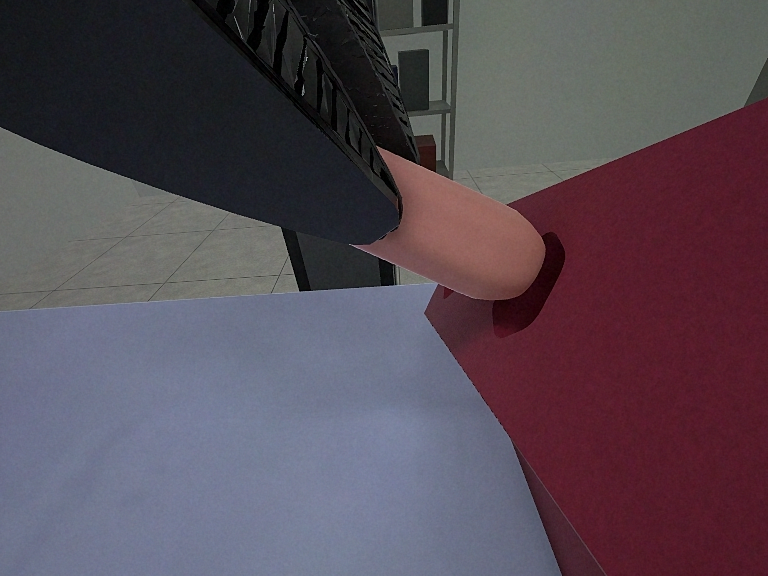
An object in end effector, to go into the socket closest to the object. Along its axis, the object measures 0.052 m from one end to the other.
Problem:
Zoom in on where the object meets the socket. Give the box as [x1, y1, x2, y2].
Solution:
[390, 110, 710, 430]
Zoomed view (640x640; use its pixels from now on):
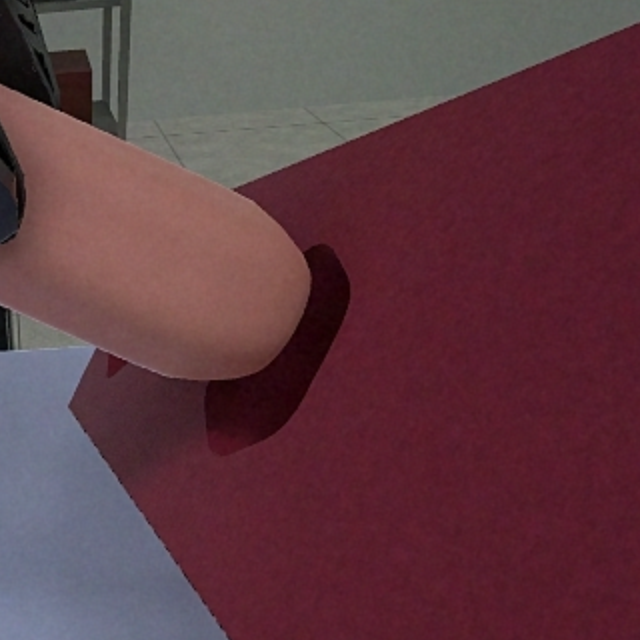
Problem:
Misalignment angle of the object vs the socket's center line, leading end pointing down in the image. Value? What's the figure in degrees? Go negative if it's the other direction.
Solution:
-1
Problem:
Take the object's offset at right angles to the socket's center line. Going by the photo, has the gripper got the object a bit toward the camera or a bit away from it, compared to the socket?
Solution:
A bit toward the camera, 1.9 mm.
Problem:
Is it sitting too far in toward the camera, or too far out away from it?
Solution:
Too far in toward the camera
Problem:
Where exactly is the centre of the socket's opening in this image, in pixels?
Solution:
[266, 350]
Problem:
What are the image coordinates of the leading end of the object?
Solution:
[273, 319]
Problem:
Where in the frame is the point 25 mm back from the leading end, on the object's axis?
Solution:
[64, 225]
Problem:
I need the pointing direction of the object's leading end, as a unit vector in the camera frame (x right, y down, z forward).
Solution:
[0.92, 0.40, 0.04]
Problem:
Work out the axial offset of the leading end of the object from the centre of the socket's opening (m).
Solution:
0.0018 m
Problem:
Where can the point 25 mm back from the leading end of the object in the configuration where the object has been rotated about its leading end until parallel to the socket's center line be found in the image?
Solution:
[66, 221]
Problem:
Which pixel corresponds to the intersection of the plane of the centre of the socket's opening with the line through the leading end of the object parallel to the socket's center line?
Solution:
[288, 326]
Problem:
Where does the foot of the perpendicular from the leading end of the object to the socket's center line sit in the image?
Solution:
[252, 344]
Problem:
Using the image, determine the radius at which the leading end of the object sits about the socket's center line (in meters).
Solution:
0.0039 m
